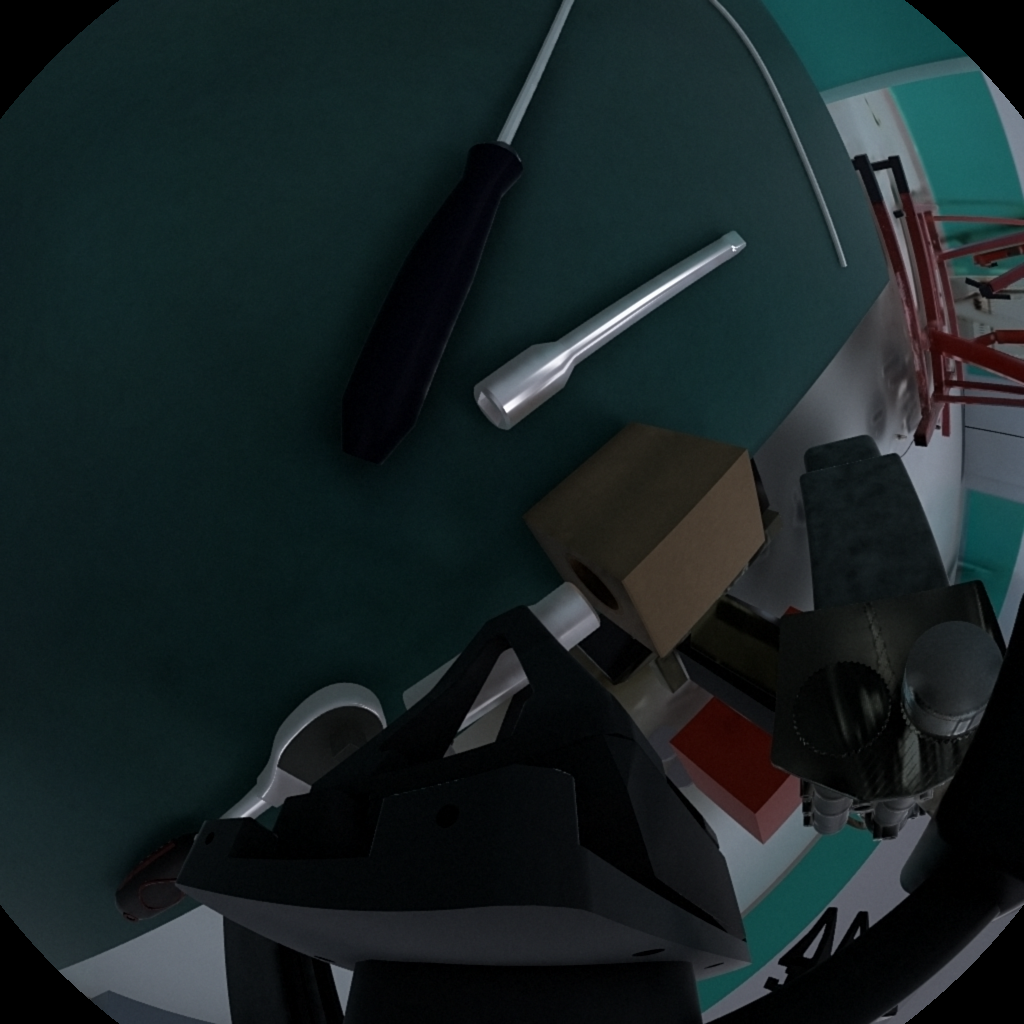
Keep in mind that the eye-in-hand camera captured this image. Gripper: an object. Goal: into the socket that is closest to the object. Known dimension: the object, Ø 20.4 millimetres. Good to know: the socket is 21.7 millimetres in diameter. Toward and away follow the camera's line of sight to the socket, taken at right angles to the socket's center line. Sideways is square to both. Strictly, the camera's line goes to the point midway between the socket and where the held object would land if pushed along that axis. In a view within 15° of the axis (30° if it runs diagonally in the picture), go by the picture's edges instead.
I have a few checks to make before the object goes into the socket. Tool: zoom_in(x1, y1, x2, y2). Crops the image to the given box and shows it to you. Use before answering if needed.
zoom_in(490, 490, 720, 720)
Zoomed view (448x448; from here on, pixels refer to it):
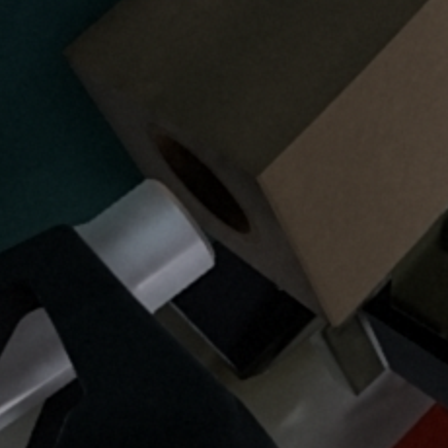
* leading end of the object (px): (184, 219)
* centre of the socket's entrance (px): (201, 184)
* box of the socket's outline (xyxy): [154, 133, 250, 234]
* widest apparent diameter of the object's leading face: 108 px
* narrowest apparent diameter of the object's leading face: 16 px
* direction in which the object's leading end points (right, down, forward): [0.81, -0.57, 0.13]
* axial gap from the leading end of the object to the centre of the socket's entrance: 4.7 mm
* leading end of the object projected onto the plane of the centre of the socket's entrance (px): (204, 200)
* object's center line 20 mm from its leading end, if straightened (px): (94, 301)
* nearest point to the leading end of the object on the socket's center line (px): (180, 204)
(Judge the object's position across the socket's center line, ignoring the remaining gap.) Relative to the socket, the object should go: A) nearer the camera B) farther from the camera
A
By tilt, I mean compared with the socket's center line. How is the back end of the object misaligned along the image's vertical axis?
Tilted up
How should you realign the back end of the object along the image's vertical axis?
Tilt it down
